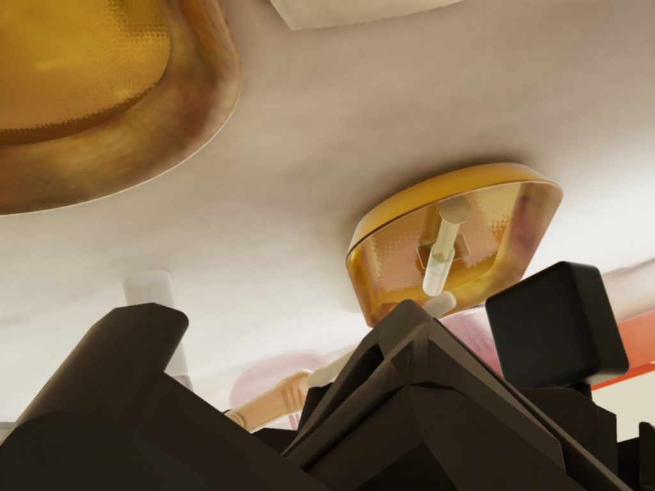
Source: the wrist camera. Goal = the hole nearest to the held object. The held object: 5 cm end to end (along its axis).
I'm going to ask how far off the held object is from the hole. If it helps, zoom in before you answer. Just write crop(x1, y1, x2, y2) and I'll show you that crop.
crop(260, 320, 360, 420)
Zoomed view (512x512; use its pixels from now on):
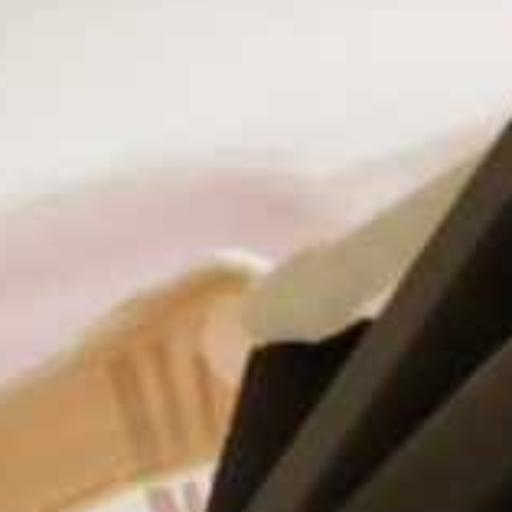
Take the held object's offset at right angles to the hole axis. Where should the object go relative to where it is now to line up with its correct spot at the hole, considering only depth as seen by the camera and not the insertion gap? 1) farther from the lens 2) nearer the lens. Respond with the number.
2
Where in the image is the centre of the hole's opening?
[244, 345]
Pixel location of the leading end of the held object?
[274, 318]
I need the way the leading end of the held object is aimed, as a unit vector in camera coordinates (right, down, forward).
[-0.54, 0.45, 0.71]
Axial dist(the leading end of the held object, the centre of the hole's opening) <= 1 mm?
yes
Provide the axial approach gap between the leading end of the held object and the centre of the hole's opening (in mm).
0.3
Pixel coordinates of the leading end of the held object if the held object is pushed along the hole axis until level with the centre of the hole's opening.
[271, 321]
